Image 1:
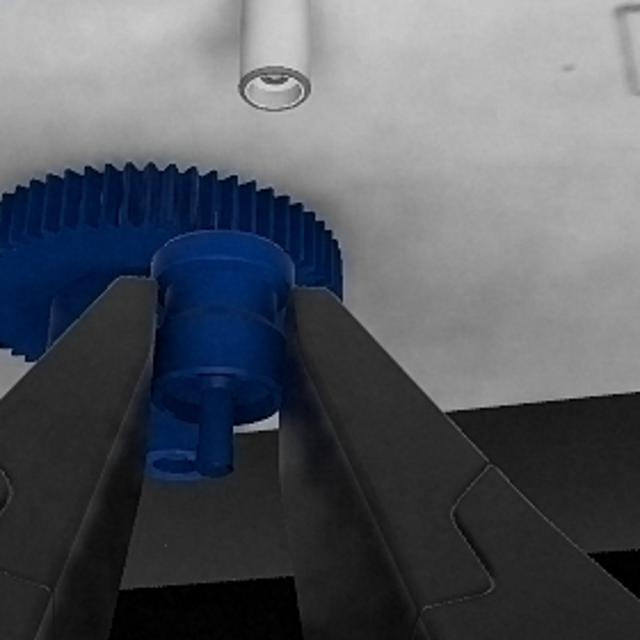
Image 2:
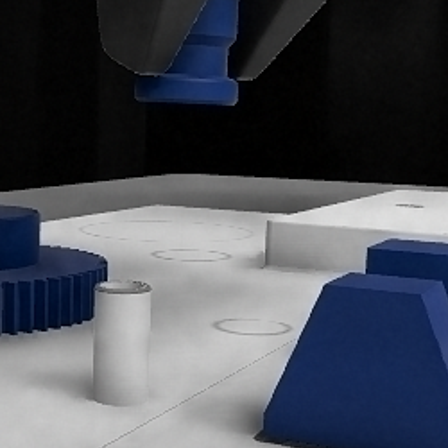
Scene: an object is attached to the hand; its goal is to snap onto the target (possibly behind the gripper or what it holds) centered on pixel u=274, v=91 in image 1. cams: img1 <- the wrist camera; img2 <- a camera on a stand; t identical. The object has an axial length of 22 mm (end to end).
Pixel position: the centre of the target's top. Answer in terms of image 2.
(123, 285)
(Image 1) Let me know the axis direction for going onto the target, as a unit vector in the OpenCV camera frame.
[0.04, -0.85, 0.52]
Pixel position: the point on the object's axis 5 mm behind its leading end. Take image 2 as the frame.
(187, 67)
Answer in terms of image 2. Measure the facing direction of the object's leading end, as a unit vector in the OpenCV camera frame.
[-0.05, 0.99, 0.13]
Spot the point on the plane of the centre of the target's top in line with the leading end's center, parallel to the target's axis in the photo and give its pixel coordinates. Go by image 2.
(180, 288)
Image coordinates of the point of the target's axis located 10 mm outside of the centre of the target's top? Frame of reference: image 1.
(273, 164)
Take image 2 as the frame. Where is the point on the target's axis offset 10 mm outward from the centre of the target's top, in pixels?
(124, 217)
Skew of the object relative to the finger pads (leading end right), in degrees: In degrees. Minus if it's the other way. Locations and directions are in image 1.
0
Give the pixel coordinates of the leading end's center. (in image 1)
(222, 264)
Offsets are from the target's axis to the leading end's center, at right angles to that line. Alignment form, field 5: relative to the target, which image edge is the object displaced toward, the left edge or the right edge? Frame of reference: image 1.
Left edge
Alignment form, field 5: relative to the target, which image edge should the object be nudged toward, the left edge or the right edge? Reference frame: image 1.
Right edge
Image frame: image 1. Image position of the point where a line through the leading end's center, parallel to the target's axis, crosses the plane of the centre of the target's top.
(230, 55)
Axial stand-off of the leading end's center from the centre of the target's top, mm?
26.6 mm
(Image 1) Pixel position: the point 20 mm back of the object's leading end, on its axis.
(215, 448)
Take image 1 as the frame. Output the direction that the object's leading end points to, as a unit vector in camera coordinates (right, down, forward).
[0.04, -0.84, 0.54]
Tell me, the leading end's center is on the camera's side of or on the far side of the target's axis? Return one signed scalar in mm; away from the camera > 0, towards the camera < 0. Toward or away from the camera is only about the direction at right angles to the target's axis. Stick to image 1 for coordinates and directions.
-6.7
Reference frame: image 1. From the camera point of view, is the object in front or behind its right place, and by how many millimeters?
In front, 6.7 mm
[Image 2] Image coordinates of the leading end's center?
(185, 103)
